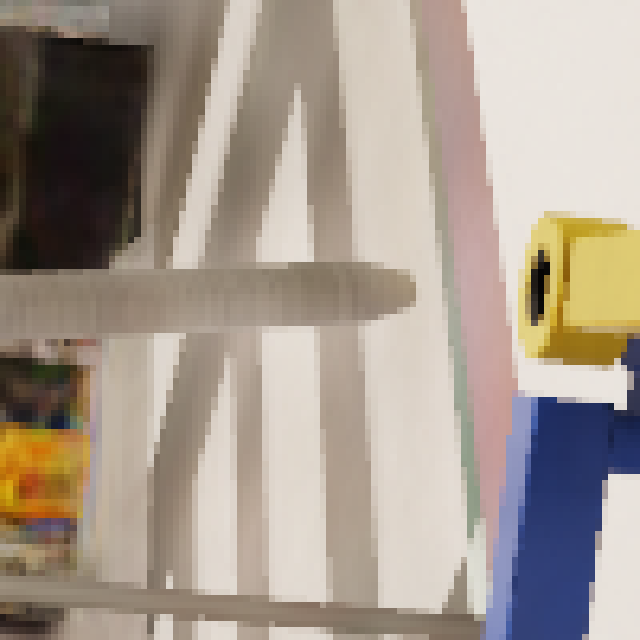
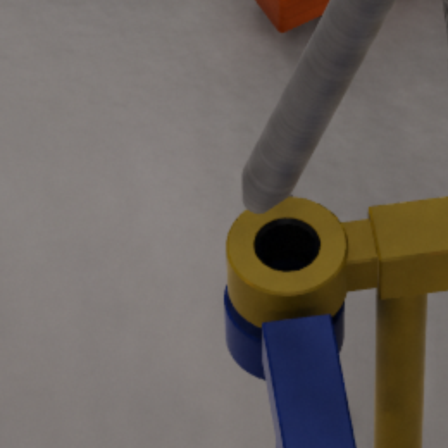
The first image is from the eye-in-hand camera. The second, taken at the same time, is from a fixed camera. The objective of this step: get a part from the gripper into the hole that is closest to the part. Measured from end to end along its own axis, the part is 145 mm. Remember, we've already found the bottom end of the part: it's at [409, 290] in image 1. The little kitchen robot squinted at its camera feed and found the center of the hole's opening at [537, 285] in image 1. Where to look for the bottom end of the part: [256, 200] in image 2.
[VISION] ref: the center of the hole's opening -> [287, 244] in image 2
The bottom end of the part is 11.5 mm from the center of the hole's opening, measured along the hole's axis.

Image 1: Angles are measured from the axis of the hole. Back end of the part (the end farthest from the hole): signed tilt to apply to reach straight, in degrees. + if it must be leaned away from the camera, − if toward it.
15°
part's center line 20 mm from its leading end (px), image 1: [212, 299]
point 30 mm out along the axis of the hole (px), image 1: [223, 247]
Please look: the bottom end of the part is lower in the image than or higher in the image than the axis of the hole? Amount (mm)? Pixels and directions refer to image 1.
1.9 mm lower
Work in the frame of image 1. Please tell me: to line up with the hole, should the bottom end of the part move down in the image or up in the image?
up
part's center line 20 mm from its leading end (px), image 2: [303, 112]
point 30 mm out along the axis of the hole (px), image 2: [285, 82]
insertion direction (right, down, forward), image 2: [-0.02, 0.57, 0.82]
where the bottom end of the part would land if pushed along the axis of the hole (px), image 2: [258, 260]
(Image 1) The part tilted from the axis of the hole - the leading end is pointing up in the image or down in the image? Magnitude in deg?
8 degrees up
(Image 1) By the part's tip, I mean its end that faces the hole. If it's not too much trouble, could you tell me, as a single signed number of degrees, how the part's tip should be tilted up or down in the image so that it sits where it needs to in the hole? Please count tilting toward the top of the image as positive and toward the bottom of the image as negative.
-8°
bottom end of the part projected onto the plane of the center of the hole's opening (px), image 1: [525, 304]
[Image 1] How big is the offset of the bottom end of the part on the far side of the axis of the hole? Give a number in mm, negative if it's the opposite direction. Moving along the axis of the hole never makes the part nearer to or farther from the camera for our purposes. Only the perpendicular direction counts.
3.5
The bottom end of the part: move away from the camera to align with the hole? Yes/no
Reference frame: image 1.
no
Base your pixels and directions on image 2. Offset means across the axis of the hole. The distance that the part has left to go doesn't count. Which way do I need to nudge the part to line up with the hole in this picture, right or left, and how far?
Right, 3.3 mm
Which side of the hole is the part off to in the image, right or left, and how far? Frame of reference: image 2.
Left, 3.3 mm
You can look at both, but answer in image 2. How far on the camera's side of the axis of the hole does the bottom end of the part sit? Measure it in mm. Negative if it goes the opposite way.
2.2
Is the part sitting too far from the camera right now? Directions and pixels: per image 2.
No
